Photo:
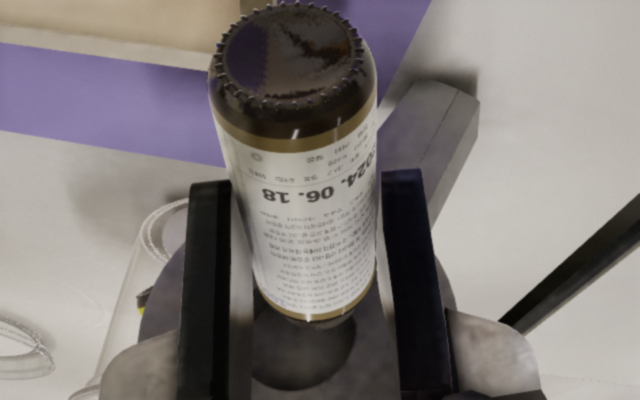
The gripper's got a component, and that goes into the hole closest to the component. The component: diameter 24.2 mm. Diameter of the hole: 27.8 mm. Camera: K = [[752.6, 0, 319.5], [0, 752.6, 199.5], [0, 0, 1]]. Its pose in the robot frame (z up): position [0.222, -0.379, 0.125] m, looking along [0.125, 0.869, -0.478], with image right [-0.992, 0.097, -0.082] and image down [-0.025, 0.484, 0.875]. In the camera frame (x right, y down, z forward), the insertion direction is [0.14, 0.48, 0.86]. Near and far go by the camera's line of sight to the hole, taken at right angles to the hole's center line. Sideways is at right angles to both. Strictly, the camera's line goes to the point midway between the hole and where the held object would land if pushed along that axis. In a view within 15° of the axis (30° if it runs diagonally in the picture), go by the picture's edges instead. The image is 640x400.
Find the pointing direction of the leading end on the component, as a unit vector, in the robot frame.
[0.04, 0.99, 0.09]
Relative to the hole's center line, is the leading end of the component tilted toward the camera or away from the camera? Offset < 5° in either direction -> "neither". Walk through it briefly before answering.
Leading end at (317, 290)
50 mm back along its center line: (299, 144)
If it were straight, that would be at (273, 168)
The difference has a component of 13.1 px away from the camera
At about 5.3 px/mm, that's 13.1 / 5.3 = 2.5 mm
Its back end leans asin(2.5 / 50) = 3° that way, so its leading end points toward the camera
Final answer: neither
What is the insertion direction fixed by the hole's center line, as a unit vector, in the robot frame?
[-0.04, 1.00, 0.00]
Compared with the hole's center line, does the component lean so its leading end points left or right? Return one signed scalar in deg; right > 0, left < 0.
-6
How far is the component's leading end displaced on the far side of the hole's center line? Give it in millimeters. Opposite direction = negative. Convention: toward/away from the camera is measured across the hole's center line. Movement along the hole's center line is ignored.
1.4
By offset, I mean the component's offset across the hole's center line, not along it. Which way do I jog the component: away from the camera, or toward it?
toward
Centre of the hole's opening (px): (294, 329)
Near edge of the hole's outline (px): (317, 385)
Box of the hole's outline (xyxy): [233, 272, 355, 390]
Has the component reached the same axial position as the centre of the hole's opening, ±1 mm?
No
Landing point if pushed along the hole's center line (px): (324, 309)
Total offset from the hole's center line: 8.1 mm
